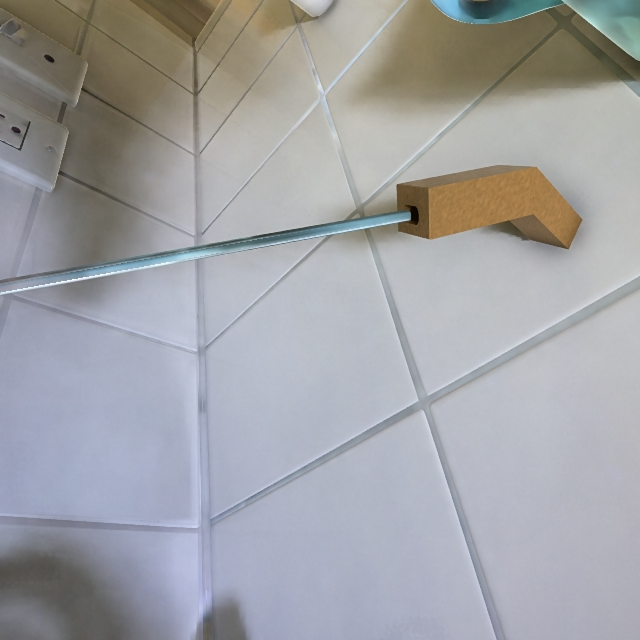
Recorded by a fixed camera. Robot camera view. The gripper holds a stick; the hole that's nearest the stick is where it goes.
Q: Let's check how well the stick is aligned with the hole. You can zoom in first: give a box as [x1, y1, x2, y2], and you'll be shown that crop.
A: [330, 150, 470, 290]
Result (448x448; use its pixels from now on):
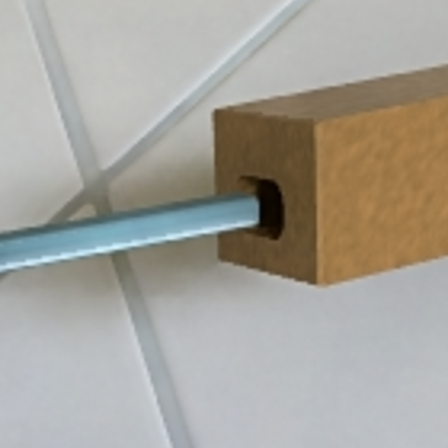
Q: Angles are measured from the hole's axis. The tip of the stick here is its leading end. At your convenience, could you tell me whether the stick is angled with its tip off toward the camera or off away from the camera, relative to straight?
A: Toward
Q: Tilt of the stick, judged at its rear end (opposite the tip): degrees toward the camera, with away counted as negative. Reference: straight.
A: -3°
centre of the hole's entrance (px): [259, 207]
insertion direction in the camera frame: [0.89, -0.26, 0.37]
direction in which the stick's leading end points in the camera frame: [0.92, -0.22, 0.33]
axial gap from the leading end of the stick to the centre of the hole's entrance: 1 mm
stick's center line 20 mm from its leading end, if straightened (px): [41, 253]
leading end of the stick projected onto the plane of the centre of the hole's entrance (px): [259, 205]
